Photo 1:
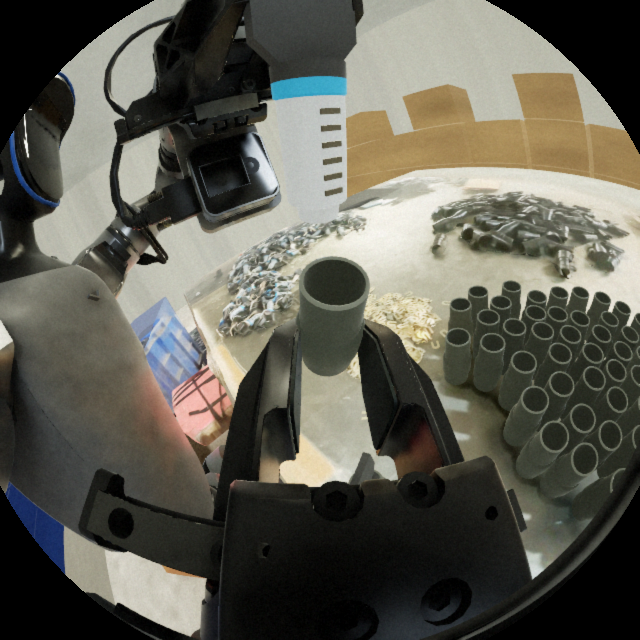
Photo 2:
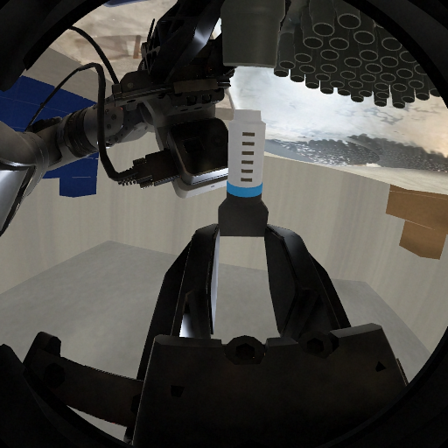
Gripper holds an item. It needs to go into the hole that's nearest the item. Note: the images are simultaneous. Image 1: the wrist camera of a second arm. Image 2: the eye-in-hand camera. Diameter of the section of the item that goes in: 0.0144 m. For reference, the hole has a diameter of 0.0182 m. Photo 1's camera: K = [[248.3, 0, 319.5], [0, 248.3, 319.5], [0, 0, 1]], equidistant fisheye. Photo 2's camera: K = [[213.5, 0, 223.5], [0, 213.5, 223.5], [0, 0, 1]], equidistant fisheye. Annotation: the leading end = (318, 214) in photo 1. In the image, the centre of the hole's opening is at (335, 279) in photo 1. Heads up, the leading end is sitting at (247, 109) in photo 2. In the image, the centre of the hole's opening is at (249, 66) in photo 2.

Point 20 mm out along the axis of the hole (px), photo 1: (341, 221)
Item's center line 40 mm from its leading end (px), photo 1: (306, 56)
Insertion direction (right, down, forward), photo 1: [-0.03, 0.55, 0.84]
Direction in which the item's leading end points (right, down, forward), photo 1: [0.06, 0.65, 0.76]
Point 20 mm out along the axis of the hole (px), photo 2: (248, 111)
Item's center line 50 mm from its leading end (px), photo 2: (242, 220)
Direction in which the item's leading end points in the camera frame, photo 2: [0.00, -0.84, -0.55]
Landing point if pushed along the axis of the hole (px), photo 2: (249, 65)
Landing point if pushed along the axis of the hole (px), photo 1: (317, 263)

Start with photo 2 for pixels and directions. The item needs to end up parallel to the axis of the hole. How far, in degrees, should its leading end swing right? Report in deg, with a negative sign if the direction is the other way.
0

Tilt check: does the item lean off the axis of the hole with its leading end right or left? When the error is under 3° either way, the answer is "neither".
neither

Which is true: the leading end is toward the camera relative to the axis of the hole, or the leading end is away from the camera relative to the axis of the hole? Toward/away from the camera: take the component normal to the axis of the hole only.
Toward

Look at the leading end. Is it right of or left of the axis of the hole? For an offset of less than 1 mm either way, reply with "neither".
neither

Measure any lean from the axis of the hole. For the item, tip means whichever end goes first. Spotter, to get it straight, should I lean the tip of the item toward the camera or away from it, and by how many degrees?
Toward the camera, 9°

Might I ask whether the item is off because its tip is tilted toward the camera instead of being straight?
No
